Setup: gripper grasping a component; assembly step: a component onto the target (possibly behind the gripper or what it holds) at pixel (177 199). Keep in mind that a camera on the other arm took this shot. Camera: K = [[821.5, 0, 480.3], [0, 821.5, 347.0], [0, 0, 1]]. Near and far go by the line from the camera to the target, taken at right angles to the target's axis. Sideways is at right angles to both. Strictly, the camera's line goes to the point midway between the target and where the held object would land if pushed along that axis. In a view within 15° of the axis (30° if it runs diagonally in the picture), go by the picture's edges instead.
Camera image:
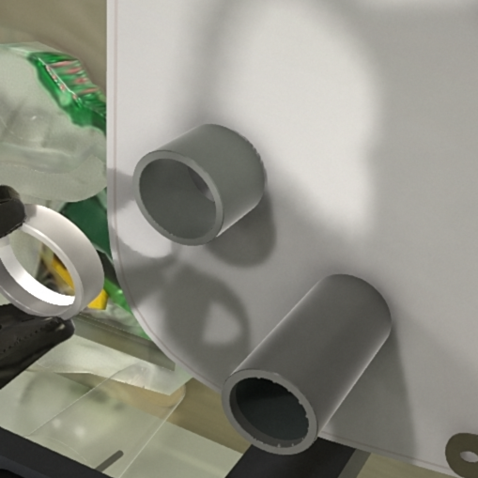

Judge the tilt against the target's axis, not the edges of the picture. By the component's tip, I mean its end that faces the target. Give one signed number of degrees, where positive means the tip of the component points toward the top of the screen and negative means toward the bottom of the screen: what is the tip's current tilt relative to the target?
4
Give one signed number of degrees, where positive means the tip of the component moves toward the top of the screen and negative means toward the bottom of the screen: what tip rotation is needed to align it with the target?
-4
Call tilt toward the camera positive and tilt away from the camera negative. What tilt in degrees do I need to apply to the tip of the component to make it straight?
-2°
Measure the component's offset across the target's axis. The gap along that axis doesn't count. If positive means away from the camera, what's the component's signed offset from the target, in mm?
+11.0 mm
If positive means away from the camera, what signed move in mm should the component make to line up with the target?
-11.0 mm
